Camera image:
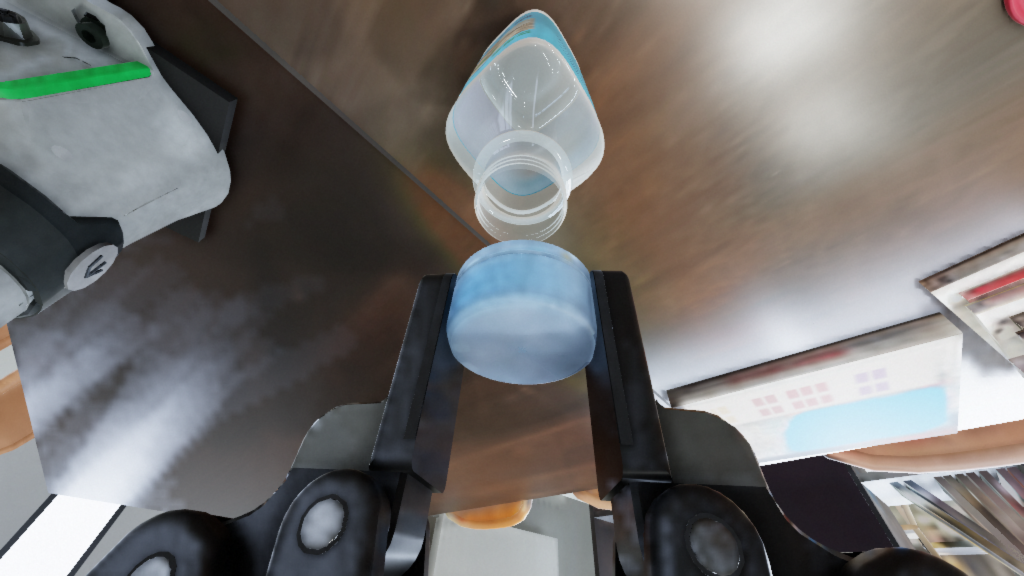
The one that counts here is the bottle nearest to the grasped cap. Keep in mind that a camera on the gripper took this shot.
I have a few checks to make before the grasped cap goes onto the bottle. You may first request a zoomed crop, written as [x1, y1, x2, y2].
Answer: [380, 90, 670, 380]
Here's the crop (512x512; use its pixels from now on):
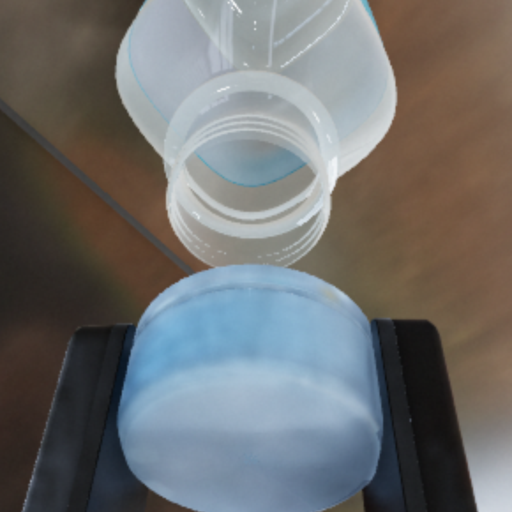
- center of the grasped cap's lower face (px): (254, 356)
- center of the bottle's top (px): (247, 211)
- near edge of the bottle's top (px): (251, 131)
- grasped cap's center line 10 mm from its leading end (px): (251, 418)
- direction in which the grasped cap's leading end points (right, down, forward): [0.06, -0.72, 0.69]
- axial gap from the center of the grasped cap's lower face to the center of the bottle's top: 30.3 mm
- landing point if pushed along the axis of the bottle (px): (260, 225)

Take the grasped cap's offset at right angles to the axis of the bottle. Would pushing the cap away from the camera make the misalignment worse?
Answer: Yes
